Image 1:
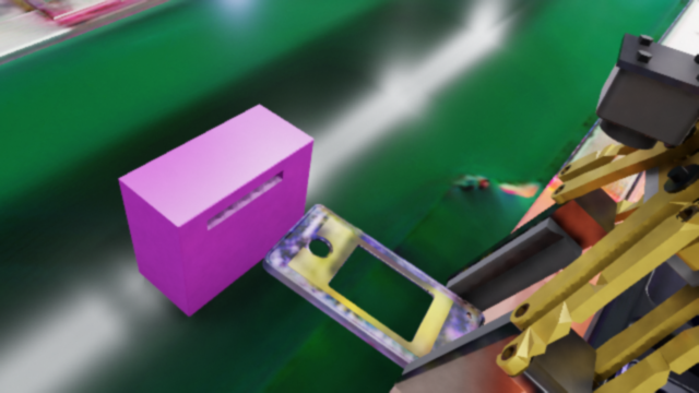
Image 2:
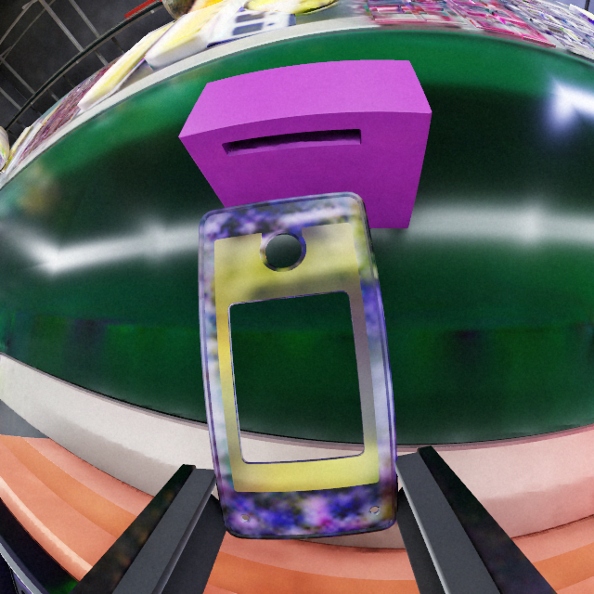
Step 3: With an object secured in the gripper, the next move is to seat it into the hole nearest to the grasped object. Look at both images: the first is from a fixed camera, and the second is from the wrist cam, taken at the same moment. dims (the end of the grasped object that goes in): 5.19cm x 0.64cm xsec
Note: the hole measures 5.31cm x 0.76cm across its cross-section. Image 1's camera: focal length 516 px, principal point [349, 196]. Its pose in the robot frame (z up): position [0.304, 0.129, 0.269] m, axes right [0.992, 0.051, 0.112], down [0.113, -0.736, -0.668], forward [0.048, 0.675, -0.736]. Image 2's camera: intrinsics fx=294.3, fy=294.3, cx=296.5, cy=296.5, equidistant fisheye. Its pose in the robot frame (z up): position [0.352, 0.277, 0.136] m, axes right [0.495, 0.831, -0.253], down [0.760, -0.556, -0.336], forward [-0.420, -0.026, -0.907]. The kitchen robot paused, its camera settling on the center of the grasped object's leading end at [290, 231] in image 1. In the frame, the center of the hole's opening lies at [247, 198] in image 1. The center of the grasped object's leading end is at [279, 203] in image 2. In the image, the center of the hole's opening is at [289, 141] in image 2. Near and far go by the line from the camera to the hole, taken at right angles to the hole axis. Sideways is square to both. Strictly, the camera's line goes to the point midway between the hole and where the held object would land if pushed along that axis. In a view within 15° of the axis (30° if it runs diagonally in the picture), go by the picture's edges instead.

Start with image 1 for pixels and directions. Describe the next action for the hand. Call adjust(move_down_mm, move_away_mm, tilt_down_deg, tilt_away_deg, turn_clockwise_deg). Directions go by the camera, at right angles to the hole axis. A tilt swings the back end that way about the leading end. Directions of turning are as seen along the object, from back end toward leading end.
adjust(-0.5, 0.1, 2, -12, -7)
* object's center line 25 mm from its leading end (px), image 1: [331, 259]
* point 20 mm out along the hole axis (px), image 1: [275, 219]
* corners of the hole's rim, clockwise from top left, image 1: [206, 220], [283, 169], [282, 179], [207, 231]
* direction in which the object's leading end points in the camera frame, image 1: [-0.83, -0.54, 0.14]
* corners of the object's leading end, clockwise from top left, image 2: [202, 210], [357, 189], [355, 199], [209, 219]
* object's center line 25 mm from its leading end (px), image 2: [286, 278]
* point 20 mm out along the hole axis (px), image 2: [284, 179]
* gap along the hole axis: 0.030 m
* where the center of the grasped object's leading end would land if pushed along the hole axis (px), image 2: [288, 141]
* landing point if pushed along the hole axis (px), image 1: [246, 199]
